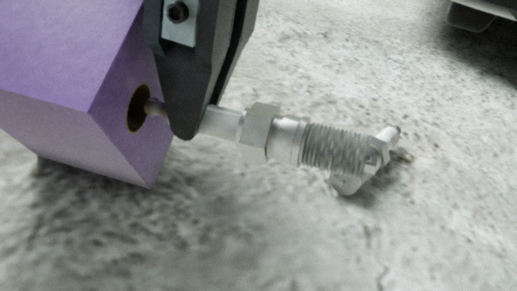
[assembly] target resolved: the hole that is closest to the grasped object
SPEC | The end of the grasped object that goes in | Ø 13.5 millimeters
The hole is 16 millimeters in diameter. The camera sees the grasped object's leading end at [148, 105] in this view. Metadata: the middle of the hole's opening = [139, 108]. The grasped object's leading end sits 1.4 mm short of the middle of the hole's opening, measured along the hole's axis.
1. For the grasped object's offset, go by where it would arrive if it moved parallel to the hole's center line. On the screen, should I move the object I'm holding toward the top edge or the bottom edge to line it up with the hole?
bottom

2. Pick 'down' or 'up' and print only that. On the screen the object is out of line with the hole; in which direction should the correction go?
down

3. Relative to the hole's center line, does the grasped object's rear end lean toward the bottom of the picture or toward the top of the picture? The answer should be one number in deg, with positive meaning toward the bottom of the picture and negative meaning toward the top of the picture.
-2

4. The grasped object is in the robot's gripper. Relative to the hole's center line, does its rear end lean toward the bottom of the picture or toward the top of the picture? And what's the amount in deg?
Up, 2 degrees

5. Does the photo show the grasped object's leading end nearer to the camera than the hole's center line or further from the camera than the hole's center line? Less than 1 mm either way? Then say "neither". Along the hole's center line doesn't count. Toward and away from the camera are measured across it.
Further

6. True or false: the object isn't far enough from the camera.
False

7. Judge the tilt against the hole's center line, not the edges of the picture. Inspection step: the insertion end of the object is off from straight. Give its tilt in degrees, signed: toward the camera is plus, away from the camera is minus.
-7°

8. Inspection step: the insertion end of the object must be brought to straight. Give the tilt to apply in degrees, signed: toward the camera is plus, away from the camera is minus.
7°

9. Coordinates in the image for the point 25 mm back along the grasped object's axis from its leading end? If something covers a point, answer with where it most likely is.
[217, 122]

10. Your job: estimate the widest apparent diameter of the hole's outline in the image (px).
49 px

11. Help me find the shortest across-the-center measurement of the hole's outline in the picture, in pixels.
20 px

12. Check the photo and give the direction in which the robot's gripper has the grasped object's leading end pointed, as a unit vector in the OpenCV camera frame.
[-0.94, -0.23, 0.23]

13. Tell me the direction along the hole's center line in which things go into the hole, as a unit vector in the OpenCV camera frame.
[-0.96, -0.26, 0.11]

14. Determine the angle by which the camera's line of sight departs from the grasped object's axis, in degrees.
61 degrees

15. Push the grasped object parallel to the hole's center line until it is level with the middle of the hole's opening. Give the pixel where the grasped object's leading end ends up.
[144, 104]

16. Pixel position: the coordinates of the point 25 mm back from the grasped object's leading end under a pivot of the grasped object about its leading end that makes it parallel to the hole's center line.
[219, 125]
